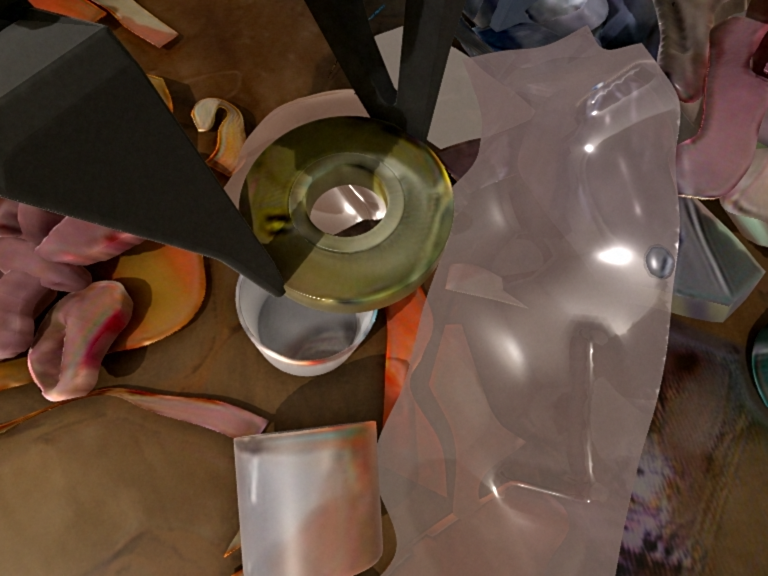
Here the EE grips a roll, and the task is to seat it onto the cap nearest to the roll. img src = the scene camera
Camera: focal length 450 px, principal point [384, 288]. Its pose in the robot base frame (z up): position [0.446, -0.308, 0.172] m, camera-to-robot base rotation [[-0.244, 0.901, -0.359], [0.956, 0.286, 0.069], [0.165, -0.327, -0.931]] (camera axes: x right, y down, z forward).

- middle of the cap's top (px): [309, 293]
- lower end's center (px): [348, 218]
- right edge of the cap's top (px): [379, 302]
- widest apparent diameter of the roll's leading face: 202 px
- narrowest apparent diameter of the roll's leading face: 176 px
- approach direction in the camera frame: [-0.16, 0.33, 0.93]
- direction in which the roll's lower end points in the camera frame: [-0.01, 0.36, 0.93]
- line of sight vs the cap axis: 18 degrees
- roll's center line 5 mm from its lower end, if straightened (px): [350, 210]
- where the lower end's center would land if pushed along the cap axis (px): [343, 244]
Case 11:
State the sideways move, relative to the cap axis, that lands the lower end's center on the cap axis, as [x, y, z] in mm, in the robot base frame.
[19.4, -5.5, 0.0]
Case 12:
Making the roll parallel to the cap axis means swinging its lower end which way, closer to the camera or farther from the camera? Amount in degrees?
farther, 1 degree
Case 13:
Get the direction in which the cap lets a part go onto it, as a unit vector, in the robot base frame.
[0.00, 0.00, -1.00]
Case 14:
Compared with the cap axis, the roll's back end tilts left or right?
left
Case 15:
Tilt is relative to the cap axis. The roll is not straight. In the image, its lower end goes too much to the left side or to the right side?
right
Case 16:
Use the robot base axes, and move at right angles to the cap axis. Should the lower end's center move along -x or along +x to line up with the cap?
+x
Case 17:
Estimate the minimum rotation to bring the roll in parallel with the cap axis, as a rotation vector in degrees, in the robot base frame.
[-9, 0, 0]
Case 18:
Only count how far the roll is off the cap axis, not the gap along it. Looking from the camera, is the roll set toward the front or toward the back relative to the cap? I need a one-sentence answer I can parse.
It is set toward the back.
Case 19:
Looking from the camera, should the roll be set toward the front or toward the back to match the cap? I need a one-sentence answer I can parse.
It should be set toward the front.
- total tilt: 9 degrees
